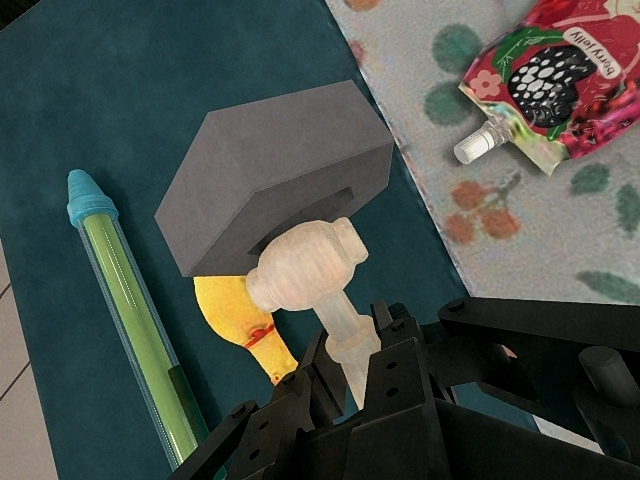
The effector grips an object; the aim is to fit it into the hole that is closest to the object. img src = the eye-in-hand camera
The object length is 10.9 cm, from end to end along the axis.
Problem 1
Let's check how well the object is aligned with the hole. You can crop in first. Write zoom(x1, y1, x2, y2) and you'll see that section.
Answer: zoom(60, 90, 450, 480)
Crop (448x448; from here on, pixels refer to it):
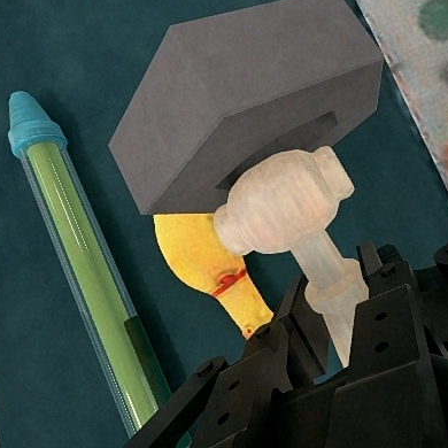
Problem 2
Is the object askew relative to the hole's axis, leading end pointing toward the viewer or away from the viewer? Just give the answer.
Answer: toward
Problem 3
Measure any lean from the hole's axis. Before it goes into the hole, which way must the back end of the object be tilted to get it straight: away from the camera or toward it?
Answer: The back end must be tilted 21.4° toward the camera.
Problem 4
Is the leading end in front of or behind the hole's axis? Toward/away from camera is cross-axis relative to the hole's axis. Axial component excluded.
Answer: in front
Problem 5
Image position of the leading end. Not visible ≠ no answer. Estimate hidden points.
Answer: [259, 163]
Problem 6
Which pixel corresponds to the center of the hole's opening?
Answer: [279, 154]
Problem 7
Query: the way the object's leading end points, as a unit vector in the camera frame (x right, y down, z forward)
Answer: [-0.51, -0.84, -0.17]
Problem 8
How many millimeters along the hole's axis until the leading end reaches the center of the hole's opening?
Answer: 2.9 mm
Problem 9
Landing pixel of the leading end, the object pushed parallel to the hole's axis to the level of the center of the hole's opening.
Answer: [255, 155]
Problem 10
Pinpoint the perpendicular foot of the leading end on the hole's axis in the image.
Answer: [282, 160]
